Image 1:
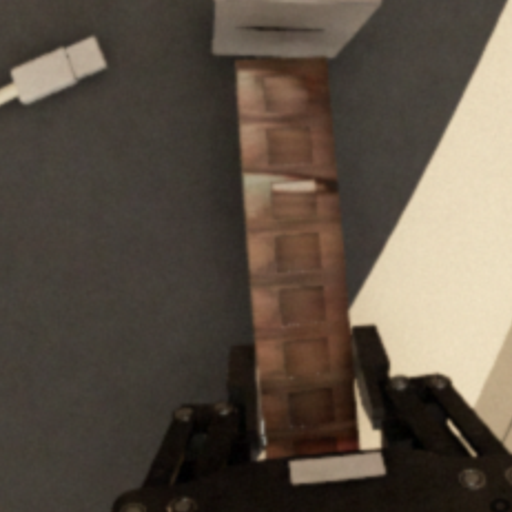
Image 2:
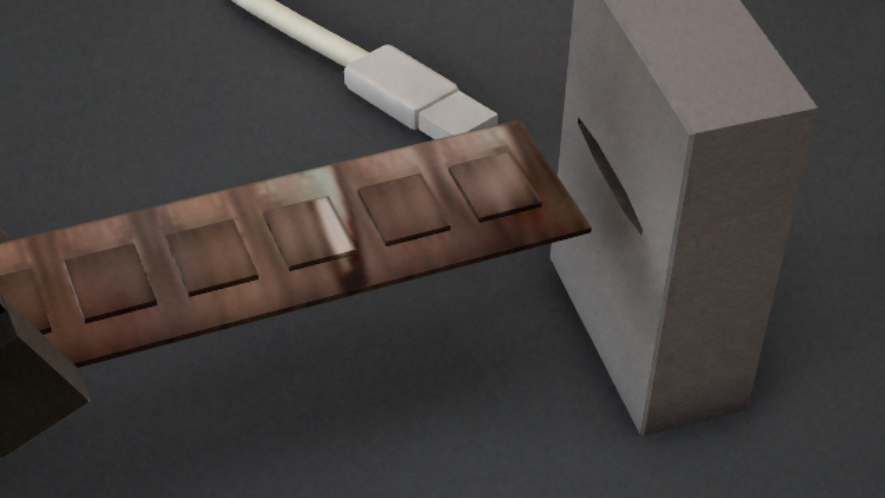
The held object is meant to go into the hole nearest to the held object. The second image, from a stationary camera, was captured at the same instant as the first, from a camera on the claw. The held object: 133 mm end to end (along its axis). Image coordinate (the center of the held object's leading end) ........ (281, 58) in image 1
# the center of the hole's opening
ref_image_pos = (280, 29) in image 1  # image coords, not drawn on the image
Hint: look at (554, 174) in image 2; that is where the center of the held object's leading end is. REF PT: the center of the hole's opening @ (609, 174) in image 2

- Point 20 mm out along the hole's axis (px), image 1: (280, 92)
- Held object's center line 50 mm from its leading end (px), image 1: (293, 223)
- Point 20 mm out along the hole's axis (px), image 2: (496, 198)
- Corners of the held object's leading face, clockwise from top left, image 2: (520, 118), (592, 227), (591, 233), (519, 124)
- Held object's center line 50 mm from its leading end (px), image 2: (264, 246)
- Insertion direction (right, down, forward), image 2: [0.95, -0.21, 0.23]
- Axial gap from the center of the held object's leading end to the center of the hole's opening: 9.8 mm
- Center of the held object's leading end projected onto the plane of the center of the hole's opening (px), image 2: (610, 162)
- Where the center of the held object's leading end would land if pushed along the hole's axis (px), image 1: (281, 27)
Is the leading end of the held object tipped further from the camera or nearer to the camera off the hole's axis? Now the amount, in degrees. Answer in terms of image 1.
Further, 1°
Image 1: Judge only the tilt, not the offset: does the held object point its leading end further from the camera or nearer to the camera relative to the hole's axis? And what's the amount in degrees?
Further, 1°
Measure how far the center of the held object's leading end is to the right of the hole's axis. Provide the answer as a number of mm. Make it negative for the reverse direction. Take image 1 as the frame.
0.1
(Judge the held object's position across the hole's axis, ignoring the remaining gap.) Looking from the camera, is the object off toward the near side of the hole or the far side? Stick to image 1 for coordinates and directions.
Near side
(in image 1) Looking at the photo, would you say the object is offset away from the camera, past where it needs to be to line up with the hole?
No
